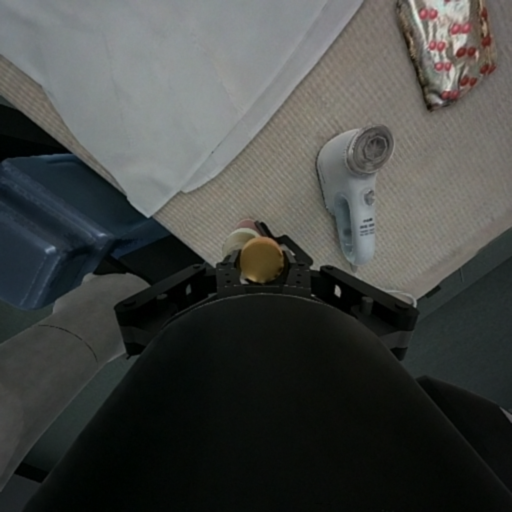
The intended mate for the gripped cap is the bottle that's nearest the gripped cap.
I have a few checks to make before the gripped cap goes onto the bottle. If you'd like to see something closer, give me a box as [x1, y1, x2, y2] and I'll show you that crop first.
[210, 200, 340, 330]
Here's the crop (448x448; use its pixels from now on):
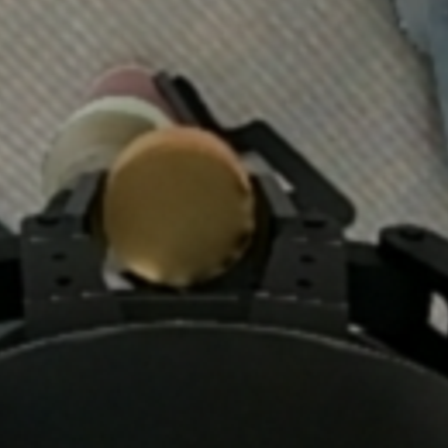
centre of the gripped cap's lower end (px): [177, 195]
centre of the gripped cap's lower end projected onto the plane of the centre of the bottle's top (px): [177, 188]
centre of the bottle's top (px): [104, 224]
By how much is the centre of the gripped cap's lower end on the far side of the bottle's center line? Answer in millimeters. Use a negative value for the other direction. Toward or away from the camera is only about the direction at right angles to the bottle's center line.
-14.6
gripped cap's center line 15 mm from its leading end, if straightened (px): [178, 213]
